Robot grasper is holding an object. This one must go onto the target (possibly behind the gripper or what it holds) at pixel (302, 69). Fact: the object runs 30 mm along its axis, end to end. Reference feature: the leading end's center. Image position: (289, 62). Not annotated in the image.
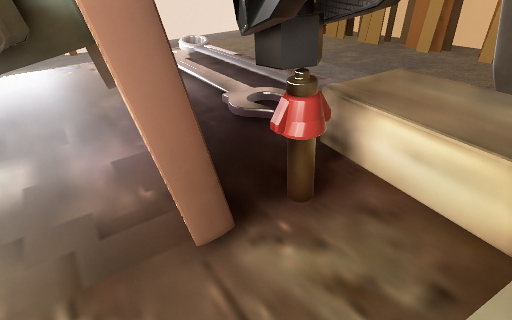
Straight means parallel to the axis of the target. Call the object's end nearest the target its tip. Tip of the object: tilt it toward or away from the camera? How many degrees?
Away, 2°
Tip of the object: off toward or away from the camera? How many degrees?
Toward, 2°
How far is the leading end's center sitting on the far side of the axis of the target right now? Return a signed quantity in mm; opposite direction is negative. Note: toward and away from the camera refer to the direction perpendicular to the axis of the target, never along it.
+8
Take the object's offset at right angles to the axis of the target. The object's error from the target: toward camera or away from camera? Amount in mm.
Away from camera, 8 mm.
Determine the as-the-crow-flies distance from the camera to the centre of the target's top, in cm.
11.3 cm
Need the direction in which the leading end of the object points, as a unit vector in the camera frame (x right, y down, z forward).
[0.05, 0.88, 0.48]
